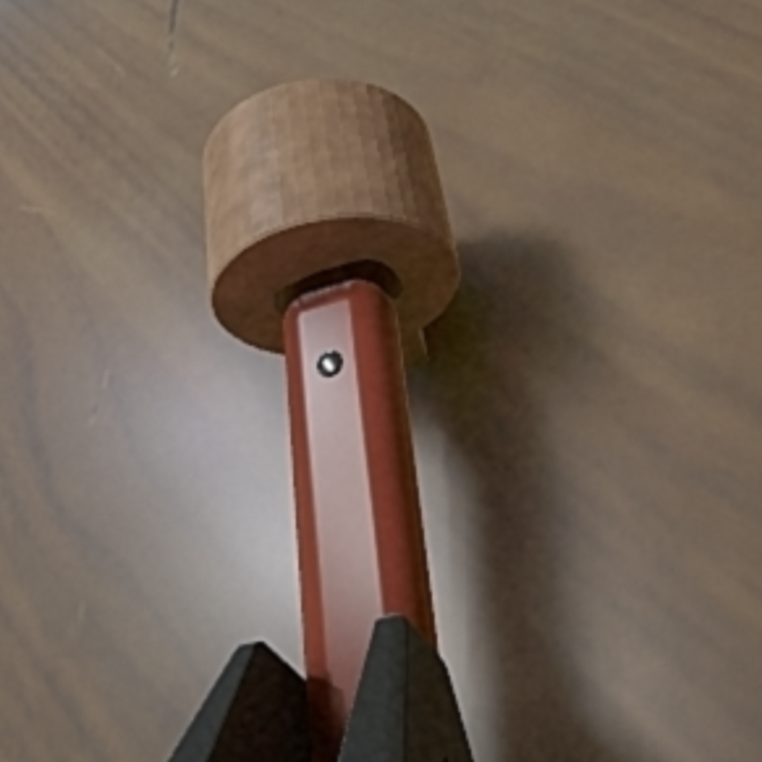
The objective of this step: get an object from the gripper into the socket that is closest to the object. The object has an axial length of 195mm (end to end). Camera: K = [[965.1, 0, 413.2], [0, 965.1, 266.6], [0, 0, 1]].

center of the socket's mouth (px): [337, 294]
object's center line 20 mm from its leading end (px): [349, 413]
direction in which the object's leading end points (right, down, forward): [-0.12, -0.88, 0.46]
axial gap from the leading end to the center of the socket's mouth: 1 mm
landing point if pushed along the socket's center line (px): [337, 286]

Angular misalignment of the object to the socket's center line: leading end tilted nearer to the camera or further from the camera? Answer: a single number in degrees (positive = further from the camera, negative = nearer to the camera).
-7

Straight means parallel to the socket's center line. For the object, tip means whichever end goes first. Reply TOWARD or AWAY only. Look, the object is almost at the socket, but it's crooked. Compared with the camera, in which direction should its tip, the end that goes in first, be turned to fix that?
AWAY

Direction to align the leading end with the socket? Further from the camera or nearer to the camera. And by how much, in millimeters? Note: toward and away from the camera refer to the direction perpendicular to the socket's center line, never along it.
2 mm further

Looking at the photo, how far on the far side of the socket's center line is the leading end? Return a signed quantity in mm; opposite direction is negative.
-2
